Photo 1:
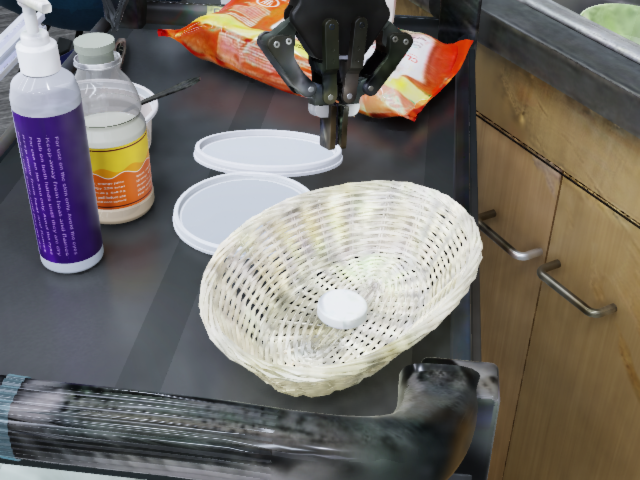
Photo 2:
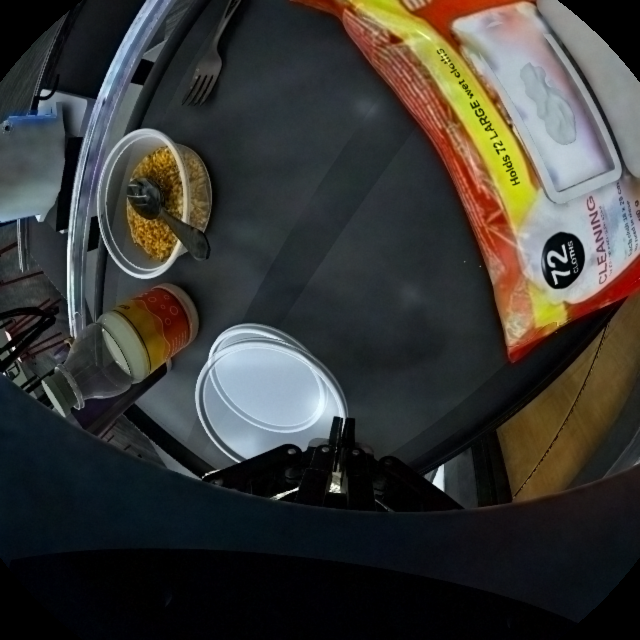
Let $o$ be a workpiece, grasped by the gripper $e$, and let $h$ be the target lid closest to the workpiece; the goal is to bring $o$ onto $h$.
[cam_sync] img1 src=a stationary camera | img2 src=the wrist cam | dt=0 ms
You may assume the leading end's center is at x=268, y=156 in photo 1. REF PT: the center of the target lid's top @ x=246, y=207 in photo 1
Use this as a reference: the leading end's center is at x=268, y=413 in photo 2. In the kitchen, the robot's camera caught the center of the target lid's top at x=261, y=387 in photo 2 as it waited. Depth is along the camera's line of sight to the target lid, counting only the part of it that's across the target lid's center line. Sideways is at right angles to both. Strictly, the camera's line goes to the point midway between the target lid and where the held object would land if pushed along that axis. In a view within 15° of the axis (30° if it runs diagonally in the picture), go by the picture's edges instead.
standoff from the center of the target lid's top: 3.74 cm
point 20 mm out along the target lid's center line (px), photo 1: x=245, y=186
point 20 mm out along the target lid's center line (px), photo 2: x=251, y=401
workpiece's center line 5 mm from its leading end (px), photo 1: x=268, y=150

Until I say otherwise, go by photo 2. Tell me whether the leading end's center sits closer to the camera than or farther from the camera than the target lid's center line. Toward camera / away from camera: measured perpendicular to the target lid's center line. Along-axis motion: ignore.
closer

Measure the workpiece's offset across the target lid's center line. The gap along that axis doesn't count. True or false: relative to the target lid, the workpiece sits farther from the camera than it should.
False
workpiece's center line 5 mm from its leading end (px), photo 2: x=266, y=416
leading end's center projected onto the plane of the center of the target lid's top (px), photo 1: x=269, y=195

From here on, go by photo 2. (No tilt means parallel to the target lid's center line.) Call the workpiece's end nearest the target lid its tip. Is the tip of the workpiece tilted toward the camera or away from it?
away
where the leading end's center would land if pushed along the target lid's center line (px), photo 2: x=285, y=384

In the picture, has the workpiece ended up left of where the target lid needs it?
No

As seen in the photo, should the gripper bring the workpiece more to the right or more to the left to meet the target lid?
It should bring it more to the left.
